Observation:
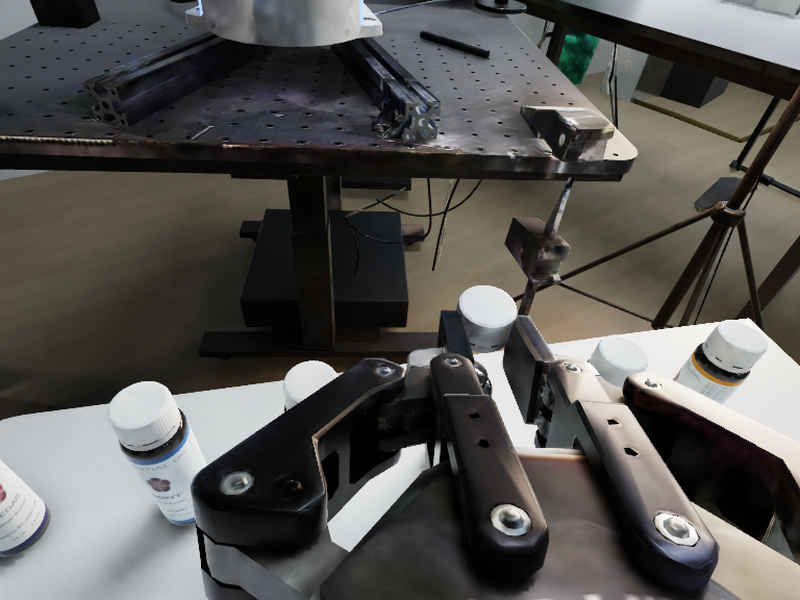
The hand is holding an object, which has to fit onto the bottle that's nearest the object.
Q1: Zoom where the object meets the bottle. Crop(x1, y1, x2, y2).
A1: crop(390, 250, 570, 430)
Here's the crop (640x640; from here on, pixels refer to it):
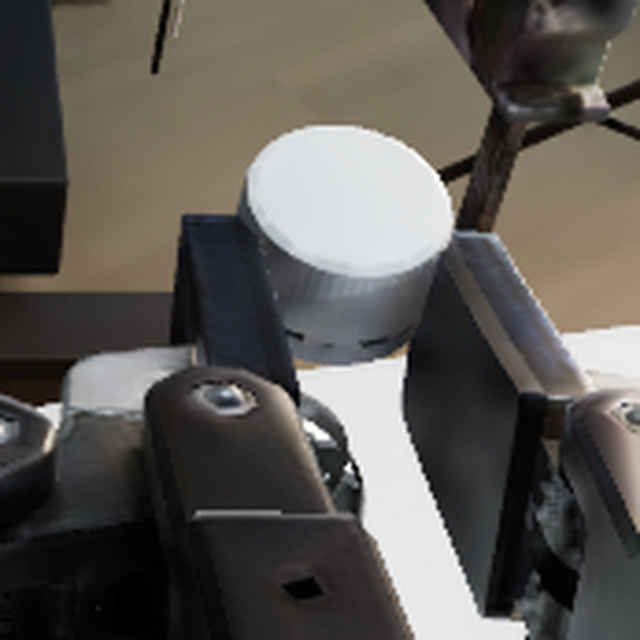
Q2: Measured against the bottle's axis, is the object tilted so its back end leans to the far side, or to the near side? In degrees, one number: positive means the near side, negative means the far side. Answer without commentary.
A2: 4
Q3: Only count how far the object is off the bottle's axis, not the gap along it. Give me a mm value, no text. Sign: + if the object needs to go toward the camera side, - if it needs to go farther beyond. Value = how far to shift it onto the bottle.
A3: -2
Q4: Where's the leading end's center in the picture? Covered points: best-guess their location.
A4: (324, 285)
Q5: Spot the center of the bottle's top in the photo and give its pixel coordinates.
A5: (281, 438)
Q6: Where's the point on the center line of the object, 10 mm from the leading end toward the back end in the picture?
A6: (342, 222)
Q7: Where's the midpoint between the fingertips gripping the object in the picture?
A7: (326, 311)
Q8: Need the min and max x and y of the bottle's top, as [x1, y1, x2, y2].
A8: [214, 385, 348, 494]
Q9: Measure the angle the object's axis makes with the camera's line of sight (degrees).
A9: 41 deg
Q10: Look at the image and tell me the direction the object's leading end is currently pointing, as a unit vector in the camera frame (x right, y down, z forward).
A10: [-0.05, 0.68, 0.73]
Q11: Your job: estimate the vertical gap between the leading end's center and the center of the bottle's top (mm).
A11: 29 mm
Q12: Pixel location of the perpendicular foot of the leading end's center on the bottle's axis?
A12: (325, 269)
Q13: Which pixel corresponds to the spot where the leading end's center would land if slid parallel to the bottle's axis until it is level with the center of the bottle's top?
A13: (280, 454)
